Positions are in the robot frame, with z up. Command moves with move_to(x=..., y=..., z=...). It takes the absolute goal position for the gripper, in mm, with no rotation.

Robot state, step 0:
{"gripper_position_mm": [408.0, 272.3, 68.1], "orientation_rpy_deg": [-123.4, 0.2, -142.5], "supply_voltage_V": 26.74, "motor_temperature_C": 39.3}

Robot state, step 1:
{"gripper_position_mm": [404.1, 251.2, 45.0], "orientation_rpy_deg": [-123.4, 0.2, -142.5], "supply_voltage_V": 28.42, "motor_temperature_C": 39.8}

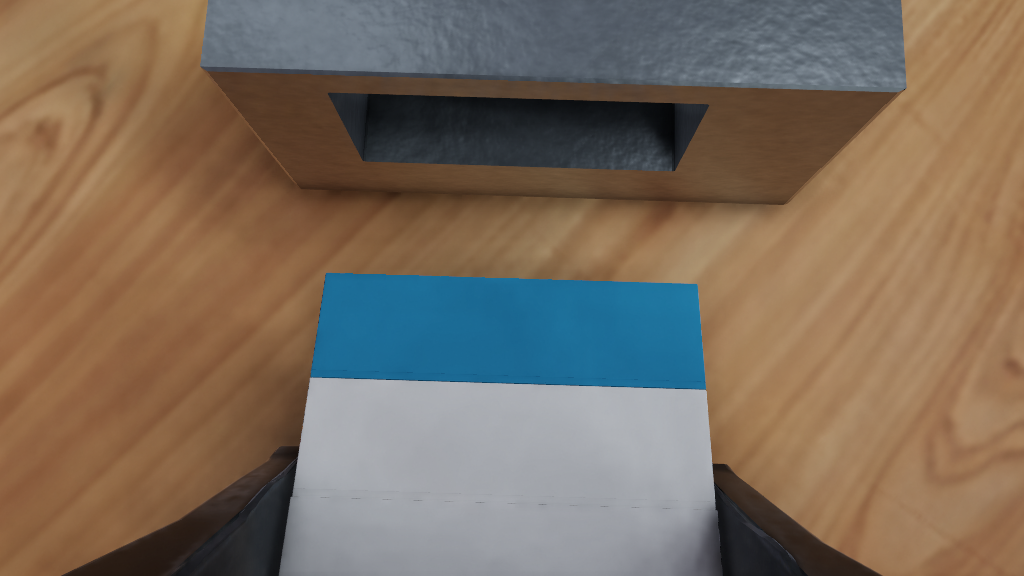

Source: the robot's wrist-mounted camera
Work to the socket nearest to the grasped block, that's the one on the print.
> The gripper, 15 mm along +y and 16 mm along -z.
move_to(x=404.1, y=266.2, z=29.0)
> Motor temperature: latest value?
39.8 C
